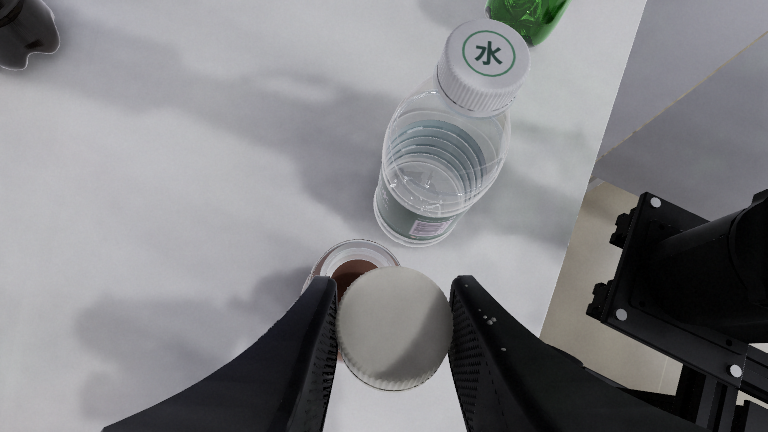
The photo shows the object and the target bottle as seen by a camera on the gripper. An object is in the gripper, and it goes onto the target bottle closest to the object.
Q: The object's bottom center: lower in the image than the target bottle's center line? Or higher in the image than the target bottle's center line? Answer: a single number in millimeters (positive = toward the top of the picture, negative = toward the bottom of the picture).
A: -16.9

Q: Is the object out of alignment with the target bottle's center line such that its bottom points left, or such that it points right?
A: Right

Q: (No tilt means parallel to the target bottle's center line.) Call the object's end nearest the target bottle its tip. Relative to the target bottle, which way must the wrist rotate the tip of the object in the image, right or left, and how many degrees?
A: Left, 3.6 degrees

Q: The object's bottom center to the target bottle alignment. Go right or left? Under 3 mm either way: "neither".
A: Left

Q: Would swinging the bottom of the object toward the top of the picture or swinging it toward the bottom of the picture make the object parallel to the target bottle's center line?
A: Up

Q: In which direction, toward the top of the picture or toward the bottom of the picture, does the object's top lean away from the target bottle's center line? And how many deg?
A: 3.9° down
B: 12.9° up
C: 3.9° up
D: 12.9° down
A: B

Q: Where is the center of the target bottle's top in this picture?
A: (359, 280)

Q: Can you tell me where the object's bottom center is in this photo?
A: (392, 334)

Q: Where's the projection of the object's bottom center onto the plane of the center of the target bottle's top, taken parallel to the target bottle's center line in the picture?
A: (390, 335)
